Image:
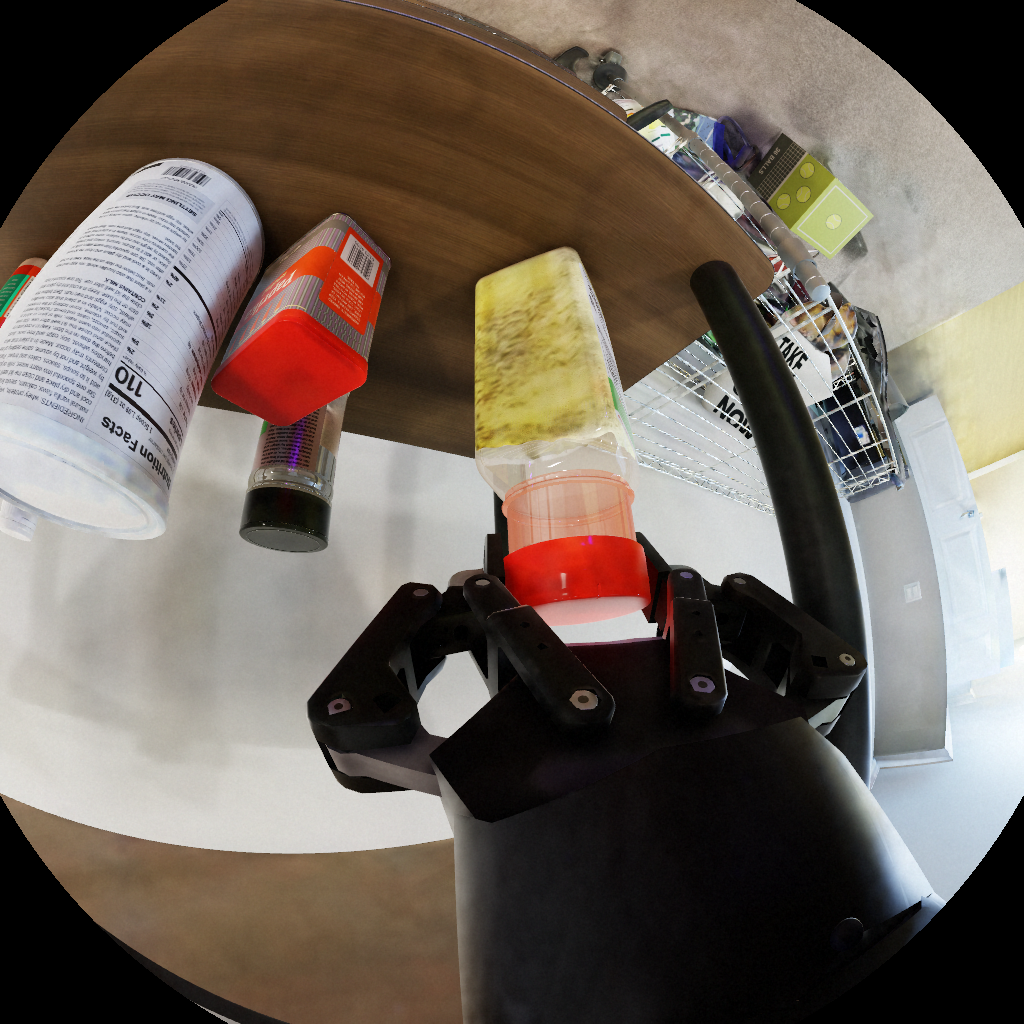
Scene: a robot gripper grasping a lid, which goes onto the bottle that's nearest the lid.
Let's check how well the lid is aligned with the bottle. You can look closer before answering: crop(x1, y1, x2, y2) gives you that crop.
crop(480, 430, 700, 650)
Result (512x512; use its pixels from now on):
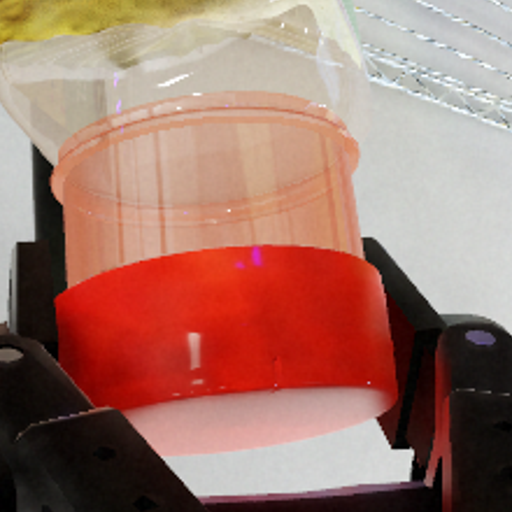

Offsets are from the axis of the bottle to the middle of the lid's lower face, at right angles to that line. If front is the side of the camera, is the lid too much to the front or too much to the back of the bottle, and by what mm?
Too much to the back, 2.1 mm.

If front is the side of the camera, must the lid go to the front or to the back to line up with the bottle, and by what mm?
To the front, 2.1 mm.

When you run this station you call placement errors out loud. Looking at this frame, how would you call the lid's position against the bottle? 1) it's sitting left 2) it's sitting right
1

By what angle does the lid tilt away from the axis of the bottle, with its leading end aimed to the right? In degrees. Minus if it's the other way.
-1

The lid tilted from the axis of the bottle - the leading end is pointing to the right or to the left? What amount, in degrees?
1° left

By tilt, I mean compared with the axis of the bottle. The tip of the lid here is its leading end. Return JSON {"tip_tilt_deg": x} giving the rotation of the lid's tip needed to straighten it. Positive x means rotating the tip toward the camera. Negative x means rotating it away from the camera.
{"tip_tilt_deg": 5}

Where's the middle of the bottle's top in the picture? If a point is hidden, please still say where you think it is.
(206, 181)

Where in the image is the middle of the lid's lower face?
(213, 307)

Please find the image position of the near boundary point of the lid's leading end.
(207, 247)

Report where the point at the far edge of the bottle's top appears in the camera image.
(211, 228)

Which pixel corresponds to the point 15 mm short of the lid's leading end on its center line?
(223, 397)

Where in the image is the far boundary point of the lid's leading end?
(218, 349)

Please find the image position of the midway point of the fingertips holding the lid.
(195, 283)

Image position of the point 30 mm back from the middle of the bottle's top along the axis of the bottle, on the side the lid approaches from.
(223, 359)

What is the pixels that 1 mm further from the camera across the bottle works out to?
2.1

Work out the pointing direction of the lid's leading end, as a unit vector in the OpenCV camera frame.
[-0.06, -0.90, 0.42]

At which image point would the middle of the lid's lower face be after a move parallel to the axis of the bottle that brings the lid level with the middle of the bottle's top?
(202, 186)

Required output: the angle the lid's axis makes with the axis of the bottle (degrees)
5
